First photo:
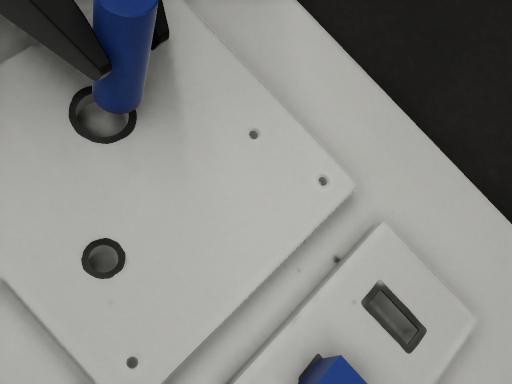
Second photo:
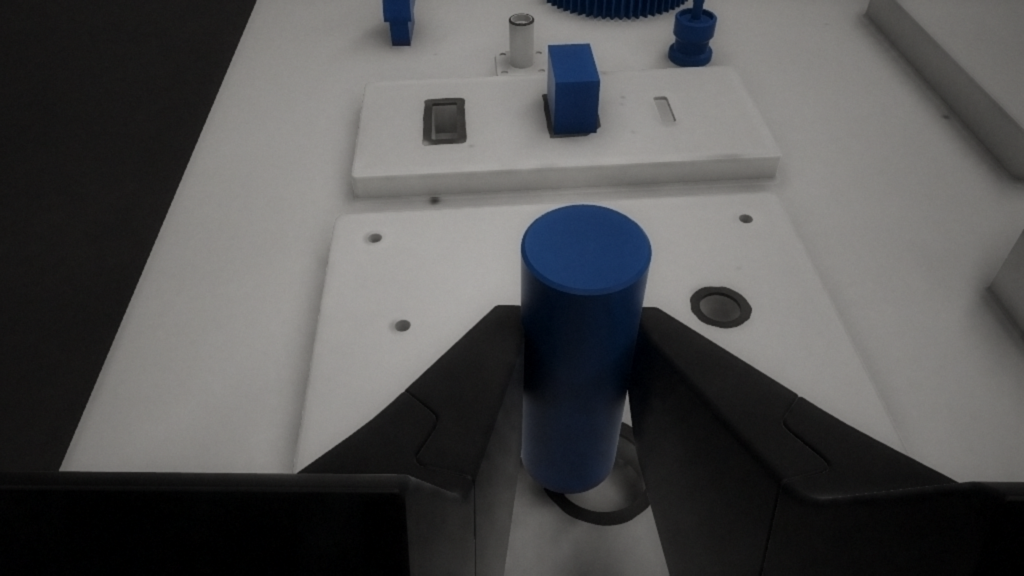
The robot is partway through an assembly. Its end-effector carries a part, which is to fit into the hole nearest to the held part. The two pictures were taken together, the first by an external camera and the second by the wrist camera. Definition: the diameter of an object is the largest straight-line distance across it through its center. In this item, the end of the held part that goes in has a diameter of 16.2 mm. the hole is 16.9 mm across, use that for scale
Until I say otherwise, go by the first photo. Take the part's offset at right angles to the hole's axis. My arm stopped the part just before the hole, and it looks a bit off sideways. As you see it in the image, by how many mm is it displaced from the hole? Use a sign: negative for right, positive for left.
-4 mm
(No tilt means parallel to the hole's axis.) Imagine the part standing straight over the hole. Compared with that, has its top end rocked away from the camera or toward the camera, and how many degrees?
Away from the camera, 1.5 degrees.
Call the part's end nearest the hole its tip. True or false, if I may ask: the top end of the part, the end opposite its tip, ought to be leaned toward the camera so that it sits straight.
True
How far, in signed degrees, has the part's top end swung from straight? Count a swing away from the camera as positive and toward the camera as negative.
+1.5°
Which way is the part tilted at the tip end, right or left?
Right
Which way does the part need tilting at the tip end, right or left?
Left
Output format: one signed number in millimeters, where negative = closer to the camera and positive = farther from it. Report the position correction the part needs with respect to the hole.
-5
